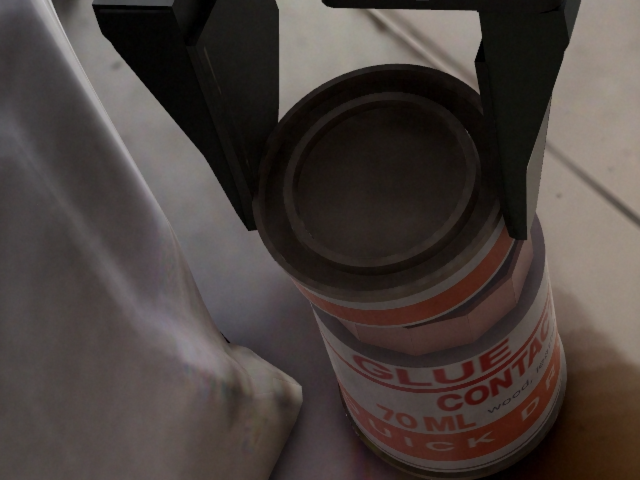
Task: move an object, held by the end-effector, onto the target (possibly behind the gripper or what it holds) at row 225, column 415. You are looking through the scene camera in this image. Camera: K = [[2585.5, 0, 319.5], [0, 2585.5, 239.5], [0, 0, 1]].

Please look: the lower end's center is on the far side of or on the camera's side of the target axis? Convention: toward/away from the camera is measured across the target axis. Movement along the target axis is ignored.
Far side
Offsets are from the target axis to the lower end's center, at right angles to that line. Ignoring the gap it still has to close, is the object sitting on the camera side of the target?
No
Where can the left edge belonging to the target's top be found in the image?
(305, 253)
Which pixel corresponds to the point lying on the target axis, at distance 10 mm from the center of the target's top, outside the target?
(411, 208)
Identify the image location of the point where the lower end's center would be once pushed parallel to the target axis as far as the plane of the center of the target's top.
(400, 223)
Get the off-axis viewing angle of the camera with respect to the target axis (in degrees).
28.3°
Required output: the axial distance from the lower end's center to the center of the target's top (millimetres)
5.7 mm
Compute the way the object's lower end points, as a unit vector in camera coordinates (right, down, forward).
[0.28, 0.47, 0.84]
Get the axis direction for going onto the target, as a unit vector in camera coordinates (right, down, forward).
[0.14, 0.46, 0.88]
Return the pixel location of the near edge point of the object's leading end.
(424, 322)
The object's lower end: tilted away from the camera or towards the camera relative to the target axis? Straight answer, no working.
Towards
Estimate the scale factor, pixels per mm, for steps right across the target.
3.7
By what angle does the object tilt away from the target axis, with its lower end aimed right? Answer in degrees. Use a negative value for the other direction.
7.7
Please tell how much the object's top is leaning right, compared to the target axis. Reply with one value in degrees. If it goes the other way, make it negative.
-7.7
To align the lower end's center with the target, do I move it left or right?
Right
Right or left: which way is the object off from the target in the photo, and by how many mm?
Left, 3.7 mm
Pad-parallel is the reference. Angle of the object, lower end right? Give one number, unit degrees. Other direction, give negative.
-0.1
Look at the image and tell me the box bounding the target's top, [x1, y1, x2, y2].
[304, 127, 527, 327]
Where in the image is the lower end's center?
(398, 214)
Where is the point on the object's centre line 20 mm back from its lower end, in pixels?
(378, 177)
